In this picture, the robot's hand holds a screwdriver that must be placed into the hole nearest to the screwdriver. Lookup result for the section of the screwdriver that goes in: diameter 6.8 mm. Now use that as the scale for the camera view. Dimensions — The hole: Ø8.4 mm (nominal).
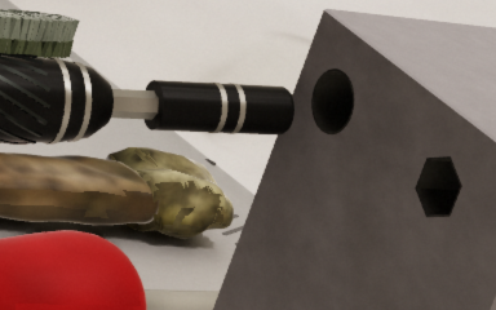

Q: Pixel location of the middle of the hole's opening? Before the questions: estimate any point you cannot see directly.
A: [332, 101]
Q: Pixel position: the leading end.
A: [283, 110]
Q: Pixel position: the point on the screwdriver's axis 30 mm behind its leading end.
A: [79, 102]
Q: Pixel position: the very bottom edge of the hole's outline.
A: [330, 132]
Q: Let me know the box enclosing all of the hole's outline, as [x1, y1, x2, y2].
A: [313, 71, 352, 132]
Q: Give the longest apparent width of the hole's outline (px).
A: 61 px
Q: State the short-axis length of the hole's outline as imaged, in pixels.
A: 39 px
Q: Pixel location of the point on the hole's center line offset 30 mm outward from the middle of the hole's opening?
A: [156, 87]
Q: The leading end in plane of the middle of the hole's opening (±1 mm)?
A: no
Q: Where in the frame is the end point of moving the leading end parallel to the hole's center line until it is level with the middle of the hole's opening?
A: [327, 114]
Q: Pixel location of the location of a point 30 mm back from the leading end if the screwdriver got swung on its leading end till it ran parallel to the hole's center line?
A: [102, 96]
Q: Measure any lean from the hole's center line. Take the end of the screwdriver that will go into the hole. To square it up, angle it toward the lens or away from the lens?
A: Away from the lens
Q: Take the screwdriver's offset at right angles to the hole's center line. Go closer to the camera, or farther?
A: Closer.
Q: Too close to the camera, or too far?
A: Too far.
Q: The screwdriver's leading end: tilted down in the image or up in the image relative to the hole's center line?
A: up
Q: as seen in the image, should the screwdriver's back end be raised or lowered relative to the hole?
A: it should be raised.
